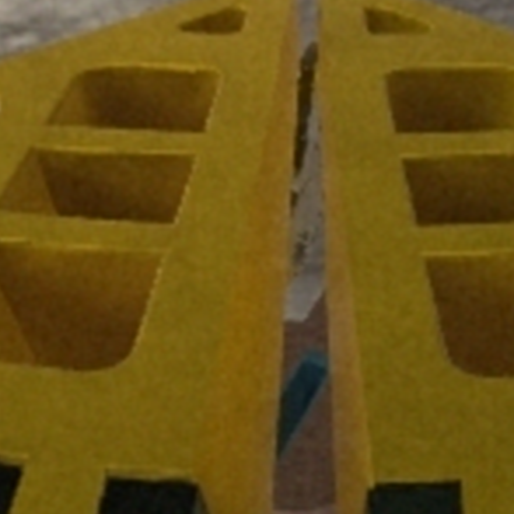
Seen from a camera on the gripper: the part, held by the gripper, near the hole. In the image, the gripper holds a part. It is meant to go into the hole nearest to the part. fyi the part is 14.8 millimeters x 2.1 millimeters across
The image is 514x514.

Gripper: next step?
Tilt the part's tail end 6.6° to the left and 13.8° nearer to the camera, pivoting on its leading end. Twist it 4.0° clockwise, as seen from its tail end. Shift the part 0.1 cm to the left and 0.6 cm nearer to the camera. Then push it straight in.
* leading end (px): (289, 274)
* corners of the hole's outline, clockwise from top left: (303, 359), (329, 369), (274, 465), (246, 453)
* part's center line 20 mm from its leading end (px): (306, 137)
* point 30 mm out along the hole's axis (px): (283, 291)
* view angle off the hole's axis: 27.0°
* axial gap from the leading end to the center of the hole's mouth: 2.5 cm
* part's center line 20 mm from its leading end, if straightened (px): (285, 166)
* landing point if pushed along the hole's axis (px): (293, 375)
